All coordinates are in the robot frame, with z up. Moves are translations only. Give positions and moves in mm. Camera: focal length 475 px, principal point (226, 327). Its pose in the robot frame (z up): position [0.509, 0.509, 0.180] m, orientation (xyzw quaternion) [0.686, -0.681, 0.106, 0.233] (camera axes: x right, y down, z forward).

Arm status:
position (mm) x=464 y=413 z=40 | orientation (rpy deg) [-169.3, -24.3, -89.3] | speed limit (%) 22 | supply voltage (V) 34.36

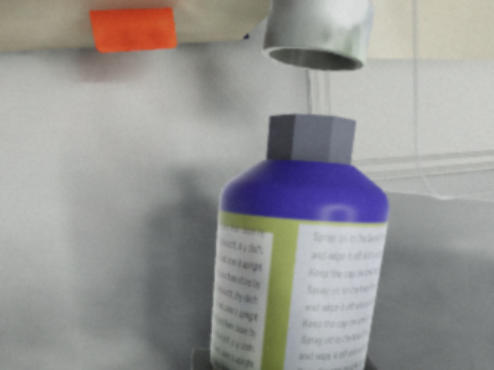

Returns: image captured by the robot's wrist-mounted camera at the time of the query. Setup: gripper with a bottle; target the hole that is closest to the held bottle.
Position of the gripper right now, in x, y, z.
x=464 y=413 z=40
